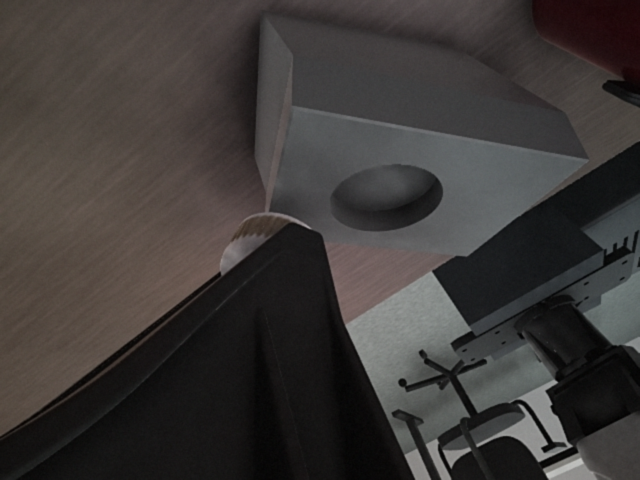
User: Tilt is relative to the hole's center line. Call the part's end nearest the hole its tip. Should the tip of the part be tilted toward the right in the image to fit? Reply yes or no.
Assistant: no
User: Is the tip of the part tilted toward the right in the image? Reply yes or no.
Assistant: yes
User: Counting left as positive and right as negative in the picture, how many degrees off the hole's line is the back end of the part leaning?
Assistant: 14°
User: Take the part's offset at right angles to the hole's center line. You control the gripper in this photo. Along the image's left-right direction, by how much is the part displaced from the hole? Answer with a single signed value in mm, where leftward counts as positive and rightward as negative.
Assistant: +34 mm
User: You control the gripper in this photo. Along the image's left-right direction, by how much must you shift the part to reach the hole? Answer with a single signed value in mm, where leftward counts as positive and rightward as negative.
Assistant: -34 mm
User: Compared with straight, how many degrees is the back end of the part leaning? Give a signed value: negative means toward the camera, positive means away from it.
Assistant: -18°
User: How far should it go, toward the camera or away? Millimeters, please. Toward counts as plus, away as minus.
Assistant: +6 mm
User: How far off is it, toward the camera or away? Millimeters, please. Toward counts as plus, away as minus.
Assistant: -6 mm
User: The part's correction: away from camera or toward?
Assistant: Toward the camera.
